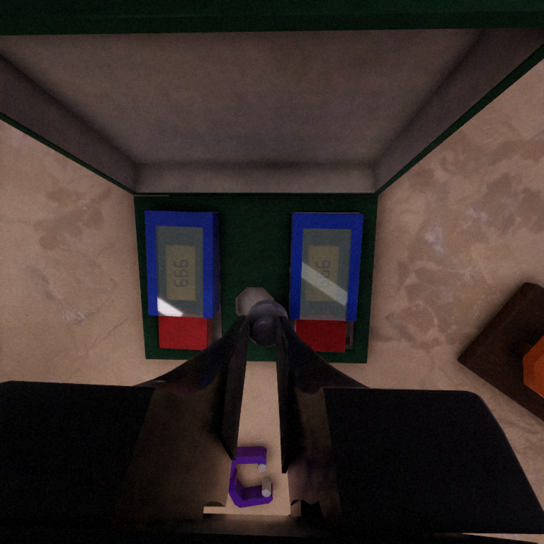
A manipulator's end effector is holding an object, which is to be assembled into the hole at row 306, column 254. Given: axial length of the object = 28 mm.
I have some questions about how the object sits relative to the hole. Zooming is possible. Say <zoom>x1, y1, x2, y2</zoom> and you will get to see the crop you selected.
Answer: <zoom>230, 250, 350, 370</zoom>
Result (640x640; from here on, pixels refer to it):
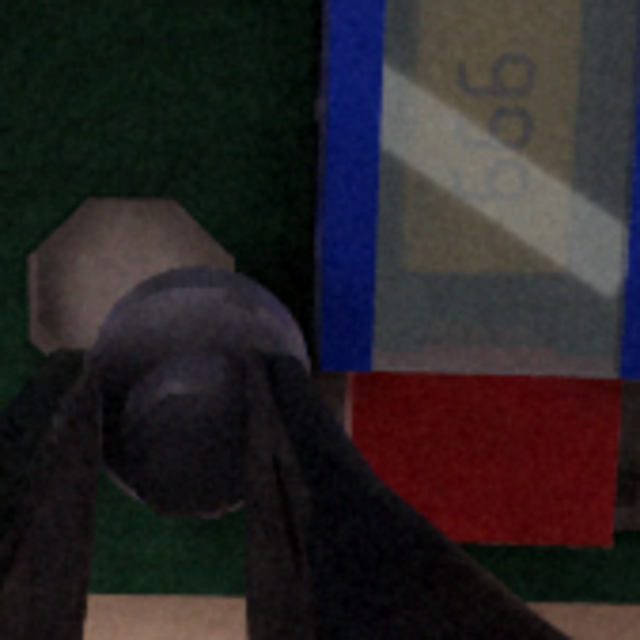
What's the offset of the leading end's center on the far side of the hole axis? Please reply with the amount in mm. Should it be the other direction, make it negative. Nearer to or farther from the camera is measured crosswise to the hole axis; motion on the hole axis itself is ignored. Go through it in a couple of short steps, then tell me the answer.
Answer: Leading end at (199, 371), hole at (130, 302)
Gap along the axis ≈ 29.0 mm
Pushed straight in, it lands at (208, 302)
Its miss has a component of 17.5 px closer to the camera
Scale that way ≈ 6.91 px/mm
Offset = 17.5 / 6.91 = 2.5 mm
=> -2.5
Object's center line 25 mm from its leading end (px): (192, 443)
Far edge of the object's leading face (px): (174, 474)
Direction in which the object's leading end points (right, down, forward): [0.01, -0.10, 0.99]
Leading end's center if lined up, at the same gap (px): (107, 371)
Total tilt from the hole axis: 3 degrees
